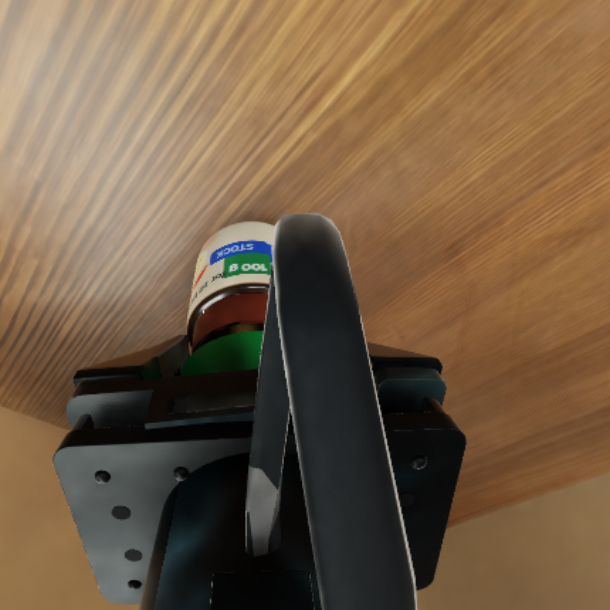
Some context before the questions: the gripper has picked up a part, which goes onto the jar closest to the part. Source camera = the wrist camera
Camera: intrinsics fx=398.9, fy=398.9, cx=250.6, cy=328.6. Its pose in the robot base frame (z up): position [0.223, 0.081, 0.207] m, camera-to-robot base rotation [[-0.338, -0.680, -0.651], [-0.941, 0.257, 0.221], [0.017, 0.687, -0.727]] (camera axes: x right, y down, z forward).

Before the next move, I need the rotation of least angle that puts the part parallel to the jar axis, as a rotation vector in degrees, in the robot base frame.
[1, 3, 0]

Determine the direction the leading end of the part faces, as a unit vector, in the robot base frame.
[0.05, -0.01, -1.00]

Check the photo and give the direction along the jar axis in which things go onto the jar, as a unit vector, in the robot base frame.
[0.00, 0.00, -1.00]

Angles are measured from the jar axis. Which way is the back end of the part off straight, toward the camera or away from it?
Away from the camera, by 3°.

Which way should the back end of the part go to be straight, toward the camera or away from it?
Toward the camera, by 3°.
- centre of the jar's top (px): [253, 366]
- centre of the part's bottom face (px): [255, 382]
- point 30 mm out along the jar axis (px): [255, 421]
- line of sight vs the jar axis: 49 deg
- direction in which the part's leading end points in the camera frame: [-0.02, -0.72, 0.69]
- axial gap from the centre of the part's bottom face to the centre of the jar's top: 9.5 mm
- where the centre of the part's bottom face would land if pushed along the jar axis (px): [255, 366]
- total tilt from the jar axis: 3 deg
